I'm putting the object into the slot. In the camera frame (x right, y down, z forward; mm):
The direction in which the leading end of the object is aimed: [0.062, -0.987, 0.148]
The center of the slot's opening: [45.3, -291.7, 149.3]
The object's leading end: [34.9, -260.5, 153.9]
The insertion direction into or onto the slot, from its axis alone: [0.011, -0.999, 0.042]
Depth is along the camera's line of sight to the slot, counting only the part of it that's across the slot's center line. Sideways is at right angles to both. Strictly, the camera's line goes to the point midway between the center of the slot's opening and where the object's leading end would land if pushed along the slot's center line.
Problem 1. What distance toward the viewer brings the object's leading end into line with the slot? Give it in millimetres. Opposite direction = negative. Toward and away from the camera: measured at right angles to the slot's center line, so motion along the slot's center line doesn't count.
3.1
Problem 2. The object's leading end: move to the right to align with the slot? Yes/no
Yes
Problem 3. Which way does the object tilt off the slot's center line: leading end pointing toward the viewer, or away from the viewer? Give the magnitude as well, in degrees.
Away, 6.7°
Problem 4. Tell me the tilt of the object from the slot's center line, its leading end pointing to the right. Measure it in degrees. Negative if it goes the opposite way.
1.3
